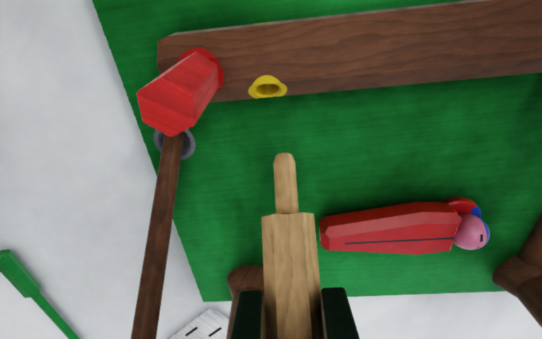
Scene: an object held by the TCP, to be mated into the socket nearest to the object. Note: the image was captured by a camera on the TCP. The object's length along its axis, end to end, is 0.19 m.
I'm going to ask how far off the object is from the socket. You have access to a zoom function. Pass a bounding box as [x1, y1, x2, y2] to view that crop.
[190, 30, 380, 220]
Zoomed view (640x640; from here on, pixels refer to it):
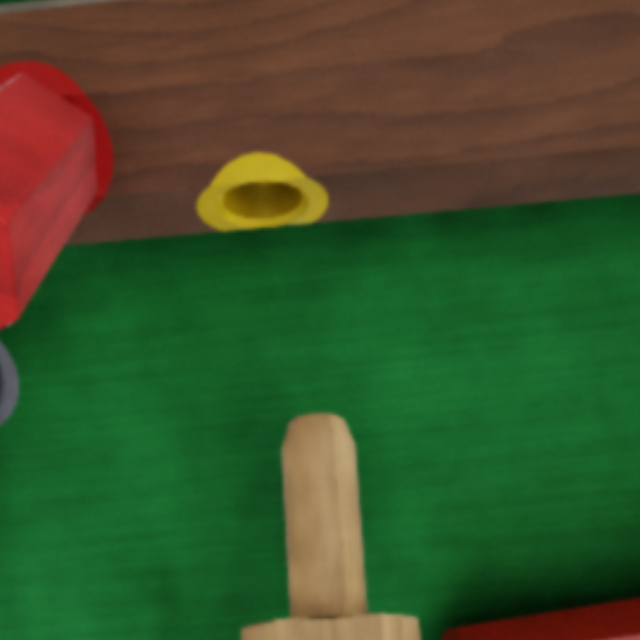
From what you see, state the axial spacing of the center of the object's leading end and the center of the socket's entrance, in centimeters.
2.19
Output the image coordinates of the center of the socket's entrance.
[262, 204]
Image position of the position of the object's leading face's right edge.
[348, 419]
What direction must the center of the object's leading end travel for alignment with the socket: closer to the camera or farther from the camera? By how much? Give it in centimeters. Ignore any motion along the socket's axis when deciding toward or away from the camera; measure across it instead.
0.81 cm closer
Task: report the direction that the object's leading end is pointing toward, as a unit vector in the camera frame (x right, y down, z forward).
[-0.05, -0.96, 0.27]
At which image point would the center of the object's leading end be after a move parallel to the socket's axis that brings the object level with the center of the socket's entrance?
[305, 236]
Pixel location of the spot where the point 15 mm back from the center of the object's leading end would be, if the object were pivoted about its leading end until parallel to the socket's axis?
[325, 557]
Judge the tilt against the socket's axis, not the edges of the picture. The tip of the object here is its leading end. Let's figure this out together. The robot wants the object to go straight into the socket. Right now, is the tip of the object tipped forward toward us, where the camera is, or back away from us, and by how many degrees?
Back away from us, 4 degrees.
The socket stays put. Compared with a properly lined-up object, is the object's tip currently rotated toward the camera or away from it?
The tip is rotated 4° away from the camera.
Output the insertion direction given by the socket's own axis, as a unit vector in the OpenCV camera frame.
[-0.05, -0.98, 0.20]
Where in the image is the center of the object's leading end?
[316, 420]
